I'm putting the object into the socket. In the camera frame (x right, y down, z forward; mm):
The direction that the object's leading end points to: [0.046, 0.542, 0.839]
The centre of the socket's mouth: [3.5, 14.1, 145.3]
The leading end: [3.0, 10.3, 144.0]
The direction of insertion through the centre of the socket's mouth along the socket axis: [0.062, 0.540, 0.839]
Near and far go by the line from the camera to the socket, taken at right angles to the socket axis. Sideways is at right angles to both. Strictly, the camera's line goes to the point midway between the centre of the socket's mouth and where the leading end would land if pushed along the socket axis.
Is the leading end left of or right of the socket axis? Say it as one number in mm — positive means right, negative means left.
-0.1
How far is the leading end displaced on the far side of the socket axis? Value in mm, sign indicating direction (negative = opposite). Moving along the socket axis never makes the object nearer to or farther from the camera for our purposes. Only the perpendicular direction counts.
2.5
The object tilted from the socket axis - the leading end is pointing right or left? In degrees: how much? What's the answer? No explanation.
Left, 1 degree
